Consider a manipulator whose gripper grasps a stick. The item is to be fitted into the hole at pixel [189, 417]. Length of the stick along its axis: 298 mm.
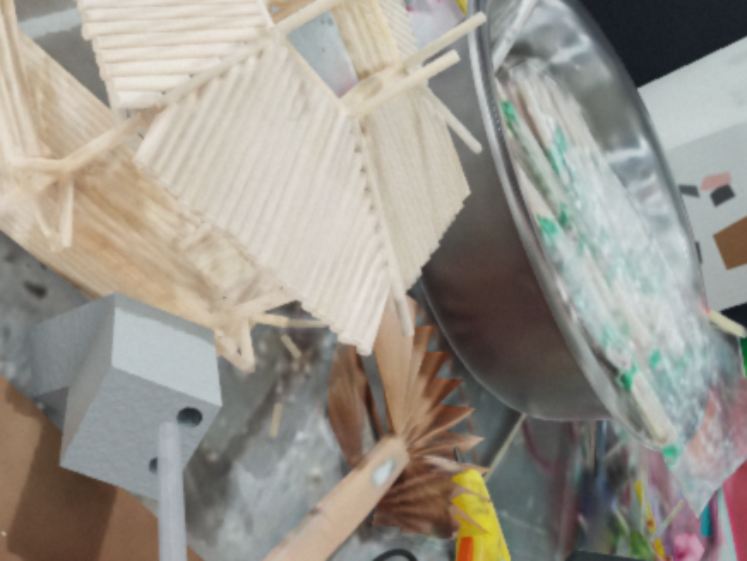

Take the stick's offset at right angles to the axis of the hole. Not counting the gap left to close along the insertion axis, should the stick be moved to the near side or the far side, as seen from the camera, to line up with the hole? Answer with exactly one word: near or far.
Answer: near
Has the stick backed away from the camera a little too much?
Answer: Yes
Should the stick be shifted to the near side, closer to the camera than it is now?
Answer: Yes
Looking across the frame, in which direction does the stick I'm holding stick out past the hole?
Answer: To the left.
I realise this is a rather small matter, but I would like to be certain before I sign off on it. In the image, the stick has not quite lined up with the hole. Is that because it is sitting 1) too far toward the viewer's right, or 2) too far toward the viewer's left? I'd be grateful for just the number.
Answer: 2
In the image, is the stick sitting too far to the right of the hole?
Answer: No
